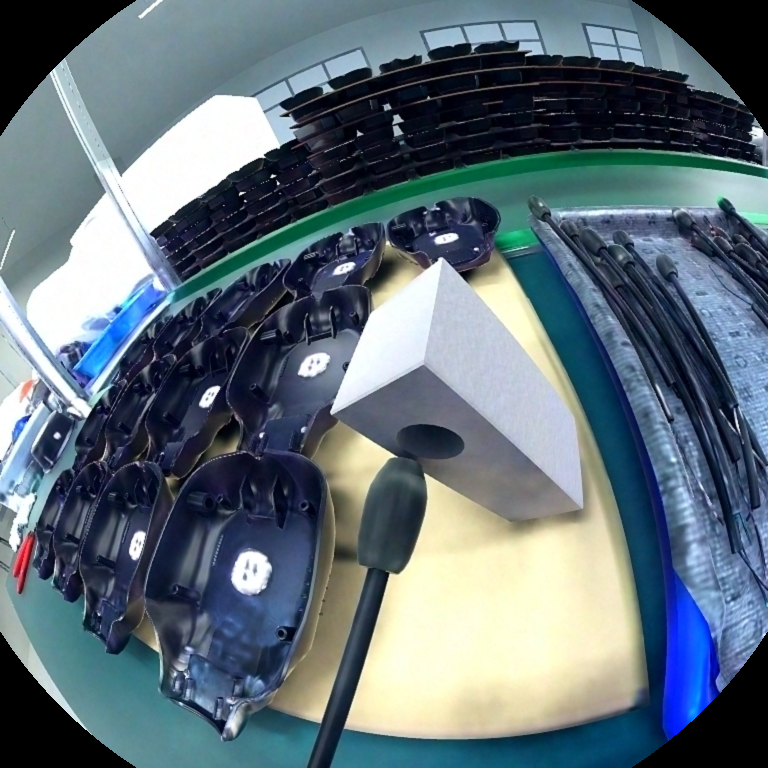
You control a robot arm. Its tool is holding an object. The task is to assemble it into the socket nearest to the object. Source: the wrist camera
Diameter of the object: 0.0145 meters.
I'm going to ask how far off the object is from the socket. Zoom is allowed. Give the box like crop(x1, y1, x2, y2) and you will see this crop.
crop(310, 300, 640, 630)
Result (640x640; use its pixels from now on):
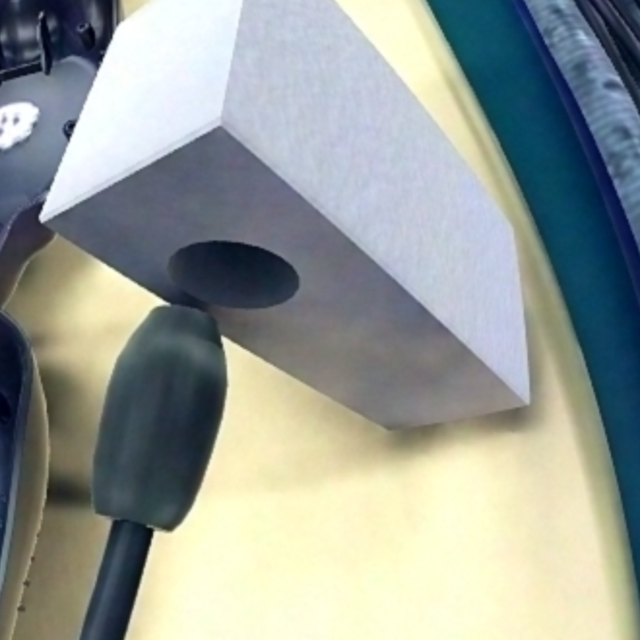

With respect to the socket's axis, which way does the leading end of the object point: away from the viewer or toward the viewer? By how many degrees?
toward, 1°

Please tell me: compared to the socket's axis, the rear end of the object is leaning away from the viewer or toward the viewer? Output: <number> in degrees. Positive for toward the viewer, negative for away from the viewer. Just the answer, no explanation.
-1

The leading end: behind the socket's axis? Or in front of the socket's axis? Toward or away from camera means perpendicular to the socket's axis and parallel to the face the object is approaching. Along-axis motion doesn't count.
behind

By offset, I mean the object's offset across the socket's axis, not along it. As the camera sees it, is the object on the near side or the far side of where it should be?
the far side

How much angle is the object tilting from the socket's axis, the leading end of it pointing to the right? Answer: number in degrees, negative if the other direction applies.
0

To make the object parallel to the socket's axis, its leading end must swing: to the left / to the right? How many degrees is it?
0°

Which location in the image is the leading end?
(184, 321)

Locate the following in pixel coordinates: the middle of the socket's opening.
(233, 278)

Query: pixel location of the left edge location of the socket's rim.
(167, 265)

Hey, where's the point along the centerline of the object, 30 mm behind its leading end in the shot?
(129, 549)

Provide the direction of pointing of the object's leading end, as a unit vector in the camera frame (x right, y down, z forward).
[0.23, -0.77, 0.60]

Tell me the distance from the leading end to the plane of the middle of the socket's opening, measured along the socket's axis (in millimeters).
1.7 mm

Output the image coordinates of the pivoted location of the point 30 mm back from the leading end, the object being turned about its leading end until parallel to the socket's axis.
(130, 549)

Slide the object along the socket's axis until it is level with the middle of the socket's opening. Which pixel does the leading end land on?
(186, 309)
